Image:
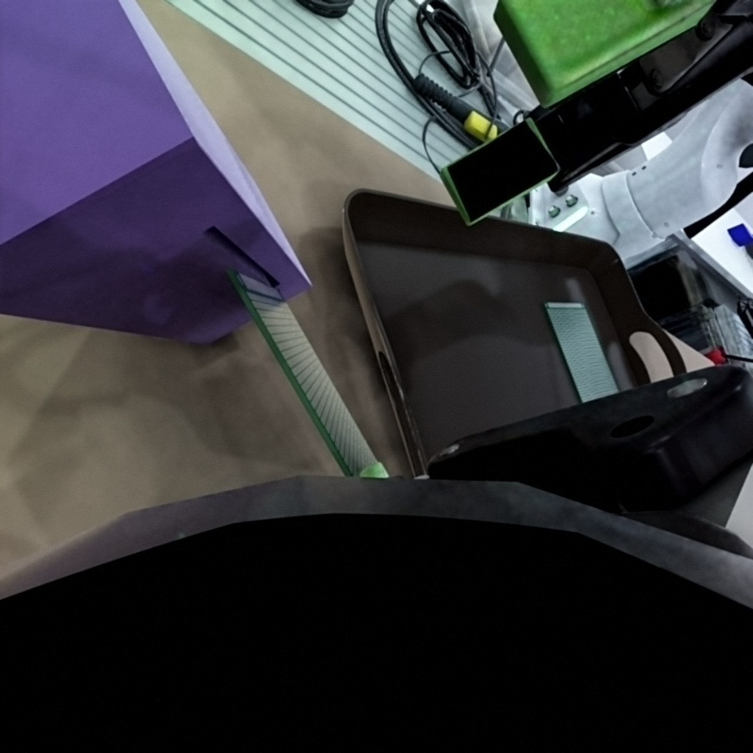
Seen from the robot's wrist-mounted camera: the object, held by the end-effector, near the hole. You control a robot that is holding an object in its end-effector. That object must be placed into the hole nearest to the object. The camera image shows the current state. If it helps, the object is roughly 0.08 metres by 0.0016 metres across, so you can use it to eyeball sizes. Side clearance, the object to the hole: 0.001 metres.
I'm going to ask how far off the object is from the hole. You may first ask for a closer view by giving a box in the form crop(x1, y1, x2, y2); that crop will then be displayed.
crop(140, 210, 500, 570)
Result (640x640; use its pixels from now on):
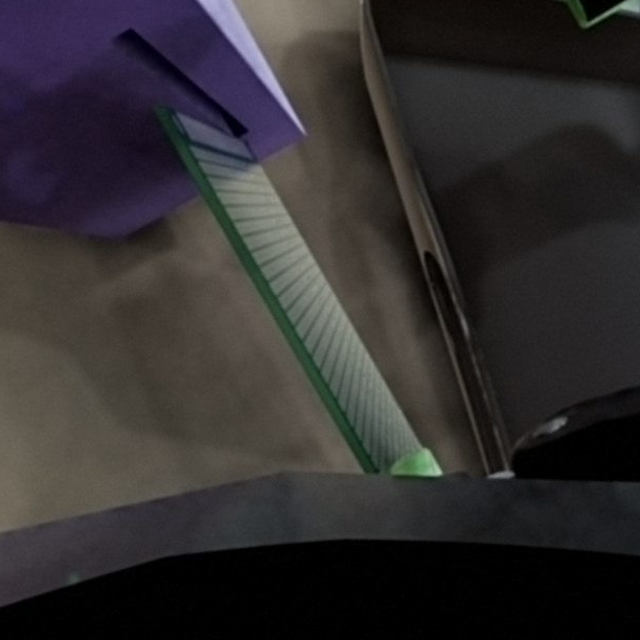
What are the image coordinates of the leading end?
(210, 128)
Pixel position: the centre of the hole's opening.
(196, 97)
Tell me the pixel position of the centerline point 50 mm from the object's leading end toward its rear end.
(343, 359)
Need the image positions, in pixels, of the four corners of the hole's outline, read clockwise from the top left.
(107, 41), (131, 27), (249, 131), (235, 139)
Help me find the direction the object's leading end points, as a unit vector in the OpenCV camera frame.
[-0.49, -0.87, -0.11]
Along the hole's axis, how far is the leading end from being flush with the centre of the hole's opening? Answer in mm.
4 mm
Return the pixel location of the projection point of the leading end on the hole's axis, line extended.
(208, 119)
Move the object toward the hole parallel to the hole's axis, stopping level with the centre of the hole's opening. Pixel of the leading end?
(198, 107)
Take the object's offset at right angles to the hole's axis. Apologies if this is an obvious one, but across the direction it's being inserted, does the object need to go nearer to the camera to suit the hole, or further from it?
nearer
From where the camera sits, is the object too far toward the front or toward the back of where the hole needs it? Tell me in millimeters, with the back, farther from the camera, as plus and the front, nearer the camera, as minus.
+6 mm
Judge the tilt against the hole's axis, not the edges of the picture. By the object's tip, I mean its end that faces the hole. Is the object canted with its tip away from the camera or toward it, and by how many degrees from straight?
Tip toward the camera, 6°
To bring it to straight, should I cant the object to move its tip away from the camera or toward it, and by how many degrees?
Tip away from the camera, 6°
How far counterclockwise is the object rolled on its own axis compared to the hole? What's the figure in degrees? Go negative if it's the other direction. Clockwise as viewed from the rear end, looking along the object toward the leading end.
0
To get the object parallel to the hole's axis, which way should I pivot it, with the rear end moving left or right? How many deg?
left, 1 degree
